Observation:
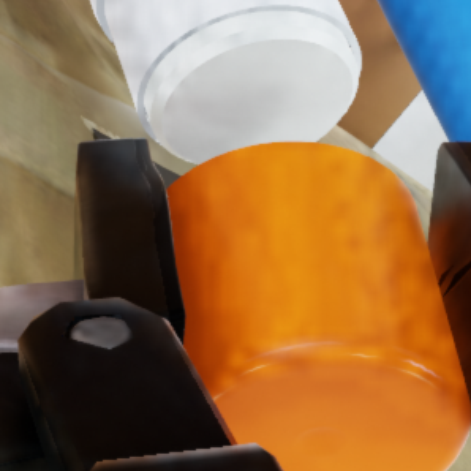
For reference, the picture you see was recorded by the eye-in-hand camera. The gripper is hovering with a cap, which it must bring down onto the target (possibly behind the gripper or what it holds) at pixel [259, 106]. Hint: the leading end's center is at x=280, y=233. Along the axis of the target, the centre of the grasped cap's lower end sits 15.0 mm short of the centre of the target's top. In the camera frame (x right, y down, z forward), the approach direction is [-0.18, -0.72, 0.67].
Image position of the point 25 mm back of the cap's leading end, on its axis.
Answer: x=314, y=441

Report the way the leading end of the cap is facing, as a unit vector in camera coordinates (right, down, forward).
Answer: [0.00, -0.67, 0.74]

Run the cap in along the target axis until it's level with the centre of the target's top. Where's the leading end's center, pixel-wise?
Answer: x=239, y=123

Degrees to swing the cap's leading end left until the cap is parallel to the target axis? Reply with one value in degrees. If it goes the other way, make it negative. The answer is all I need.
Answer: 8.1

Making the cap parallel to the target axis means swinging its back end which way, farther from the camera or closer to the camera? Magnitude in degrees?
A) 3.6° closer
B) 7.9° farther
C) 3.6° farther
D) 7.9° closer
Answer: B

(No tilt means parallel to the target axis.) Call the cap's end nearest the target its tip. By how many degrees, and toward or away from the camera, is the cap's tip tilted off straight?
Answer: 7.9 degrees, away from the camera.

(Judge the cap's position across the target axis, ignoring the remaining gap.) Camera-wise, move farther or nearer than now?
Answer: Nearer

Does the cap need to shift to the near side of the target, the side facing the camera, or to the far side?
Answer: near
